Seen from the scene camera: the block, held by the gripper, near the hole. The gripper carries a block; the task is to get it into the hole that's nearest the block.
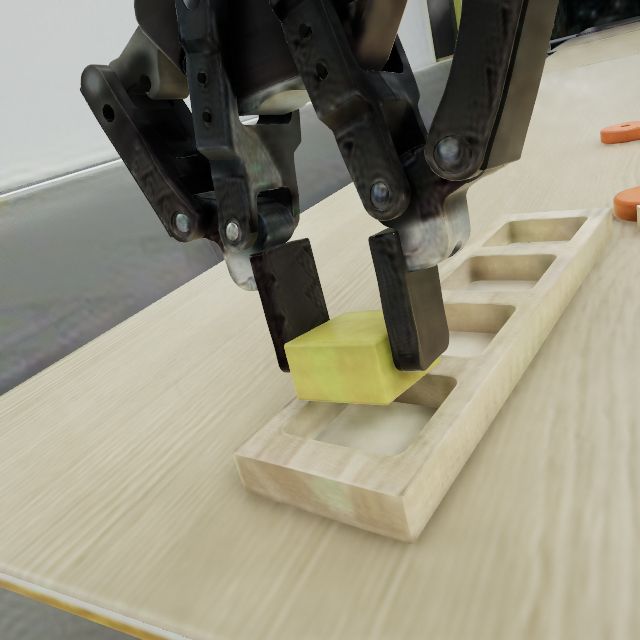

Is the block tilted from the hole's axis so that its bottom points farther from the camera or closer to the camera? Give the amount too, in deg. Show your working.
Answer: Bottom at [370, 381]
10 mm back along its center line: [362, 349]
If it were straight, that would be at [363, 351]
The difference has a component of 2.4 px farther from the camera
At about 1.51 px/mm, that's 2.4 / 1.51 = 1.6 mm
Its upper end leans asin(1.6 / 10) = 9° that way, so its bottom points closer to the camera
Answer: closer, 9°
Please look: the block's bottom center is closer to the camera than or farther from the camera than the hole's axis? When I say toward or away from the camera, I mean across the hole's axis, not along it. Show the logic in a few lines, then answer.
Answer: Bottom at [370, 381], hole at [370, 404]
Gap along the axis ≈ 5.1 mm
Pushed straight in, it lands at [374, 396]
Its miss has a component of 6.6 px farther from the camera
Scale that way ≈ 1.77 px/mm
Offset = 6.6 / 1.77 = 3.7 mm
Answer: farther
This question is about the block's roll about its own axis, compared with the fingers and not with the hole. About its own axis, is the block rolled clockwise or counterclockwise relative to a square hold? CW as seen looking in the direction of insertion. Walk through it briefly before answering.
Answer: Across its bottom, its midline runs from [328, 380] to [417, 383]
Square in the fingers, that would run from [325, 382] to [419, 381]
So it's rolled about 5° clockwise
Answer: clockwise
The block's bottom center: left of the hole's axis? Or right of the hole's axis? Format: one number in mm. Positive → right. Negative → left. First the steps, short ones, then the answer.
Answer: Bottom at [370, 381], hole at [370, 404]
Gap along the axis ≈ 5.1 mm
Pushed straight in, it lands at [374, 396]
Its miss has a component of 4.7 px right
Scale that way ≈ 3.48 px/mm
Offset = 4.7 / 3.48 = 1.4 mm
Answer: 1.4
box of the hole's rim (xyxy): [276, 365, 463, 458]
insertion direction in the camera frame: [0.24, 0.90, 0.36]
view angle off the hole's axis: 60°
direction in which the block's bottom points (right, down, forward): [0.24, 0.95, 0.21]
